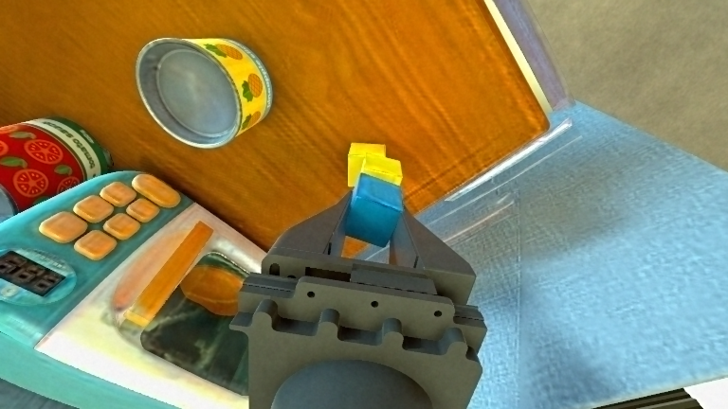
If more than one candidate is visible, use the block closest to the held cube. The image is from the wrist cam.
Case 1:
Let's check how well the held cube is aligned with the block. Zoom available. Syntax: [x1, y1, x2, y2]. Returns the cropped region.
[330, 120, 440, 230]
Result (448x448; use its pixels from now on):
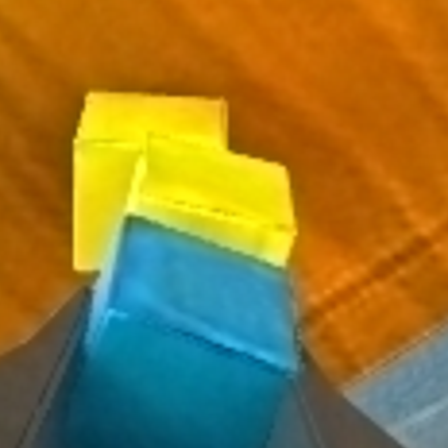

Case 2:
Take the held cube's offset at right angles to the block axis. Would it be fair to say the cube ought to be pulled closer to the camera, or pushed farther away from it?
pushed

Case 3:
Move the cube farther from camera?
Yes

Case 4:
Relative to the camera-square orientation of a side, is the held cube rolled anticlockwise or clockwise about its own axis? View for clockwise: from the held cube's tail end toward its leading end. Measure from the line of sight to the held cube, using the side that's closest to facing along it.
Clockwise

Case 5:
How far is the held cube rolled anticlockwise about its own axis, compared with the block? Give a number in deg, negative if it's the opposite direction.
-8.1

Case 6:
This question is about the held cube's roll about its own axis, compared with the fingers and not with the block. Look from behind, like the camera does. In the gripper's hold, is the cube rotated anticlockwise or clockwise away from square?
It's rotated clockwise by 12.1 degrees.

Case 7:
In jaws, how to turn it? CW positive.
-12.1°
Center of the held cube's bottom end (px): (177, 314)
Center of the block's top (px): (193, 290)
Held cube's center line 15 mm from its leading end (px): (173, 364)
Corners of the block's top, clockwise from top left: (131, 192), (299, 230), (250, 378), (96, 345)
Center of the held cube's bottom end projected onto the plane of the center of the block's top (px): (180, 274)
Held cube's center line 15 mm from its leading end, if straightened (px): (174, 363)
